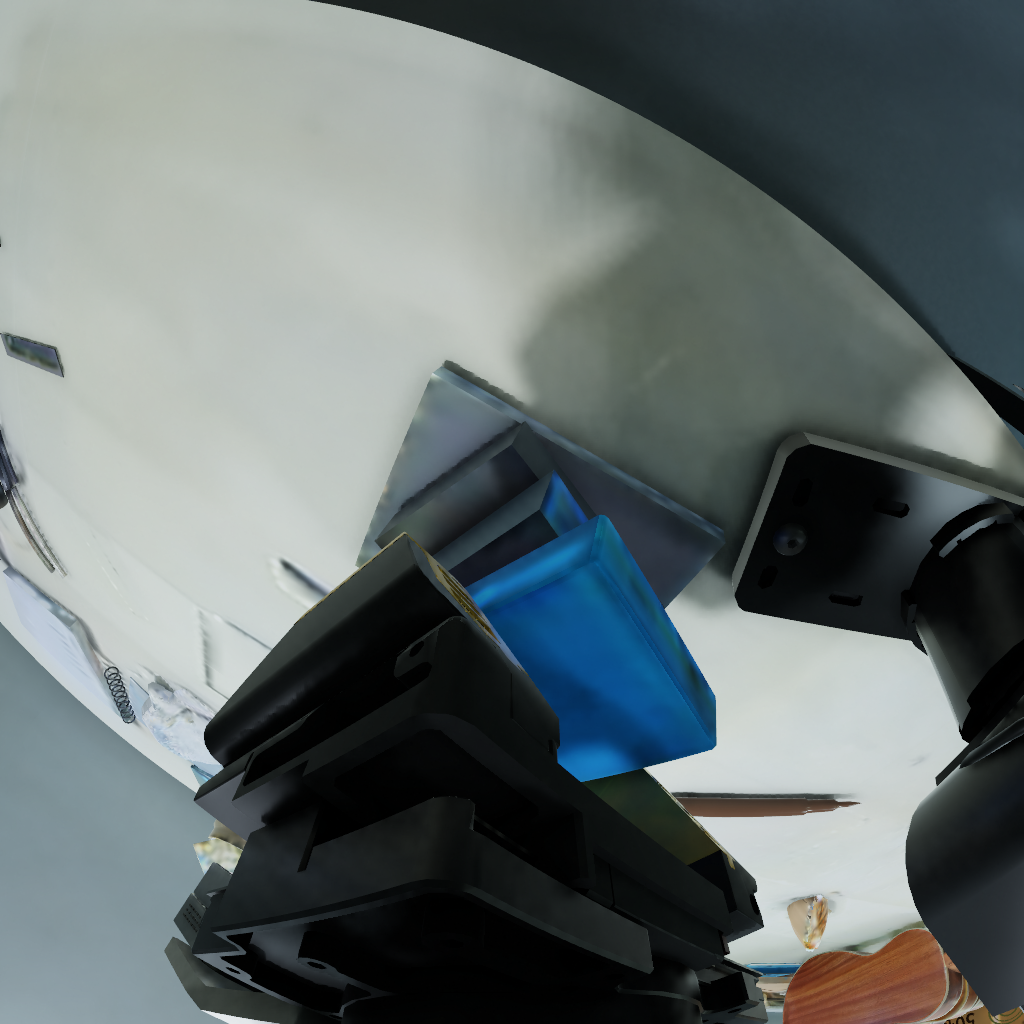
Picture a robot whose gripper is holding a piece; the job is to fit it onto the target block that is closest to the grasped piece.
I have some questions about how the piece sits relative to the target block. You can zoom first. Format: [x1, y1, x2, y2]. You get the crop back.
[350, 370, 840, 860]
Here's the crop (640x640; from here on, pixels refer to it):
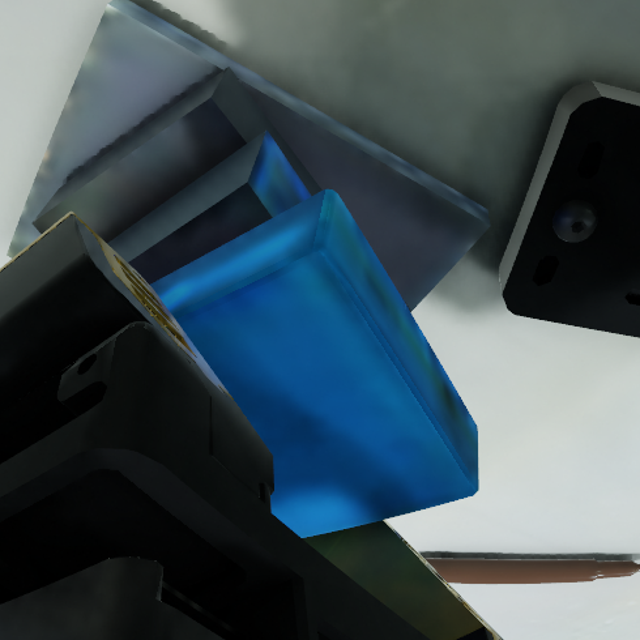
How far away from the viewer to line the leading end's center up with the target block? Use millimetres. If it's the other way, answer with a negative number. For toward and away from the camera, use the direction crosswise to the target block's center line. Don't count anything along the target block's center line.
4.8
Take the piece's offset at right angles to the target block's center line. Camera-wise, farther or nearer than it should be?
Nearer
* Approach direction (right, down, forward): [0.23, -0.51, 0.83]
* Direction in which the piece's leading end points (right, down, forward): [0.25, -0.50, 0.83]
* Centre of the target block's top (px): (213, 359)
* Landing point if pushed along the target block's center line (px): (240, 353)
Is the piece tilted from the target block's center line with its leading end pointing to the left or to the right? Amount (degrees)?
Right, 1.1°
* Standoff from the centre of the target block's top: 13.4 mm
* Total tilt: 1.1°
